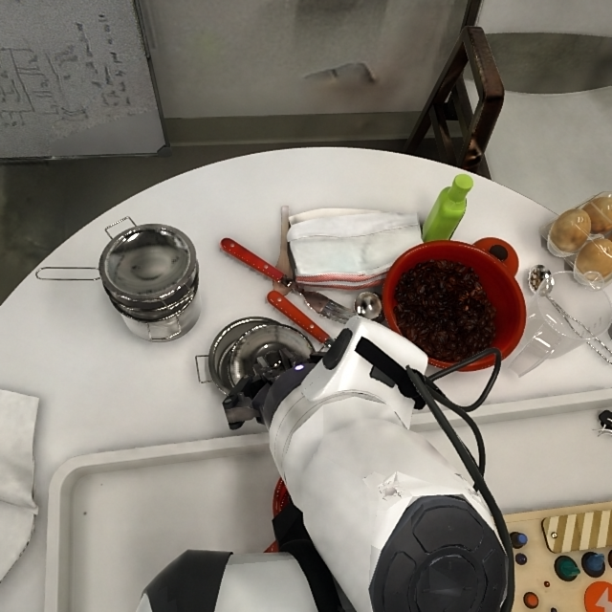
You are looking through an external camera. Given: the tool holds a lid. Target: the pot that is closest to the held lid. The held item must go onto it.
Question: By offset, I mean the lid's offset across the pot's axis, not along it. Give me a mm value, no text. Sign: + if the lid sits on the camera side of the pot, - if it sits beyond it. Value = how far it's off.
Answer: 10.6

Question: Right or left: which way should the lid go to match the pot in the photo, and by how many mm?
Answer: Left, 18.8 mm

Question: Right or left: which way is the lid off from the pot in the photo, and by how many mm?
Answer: Right, 18.8 mm
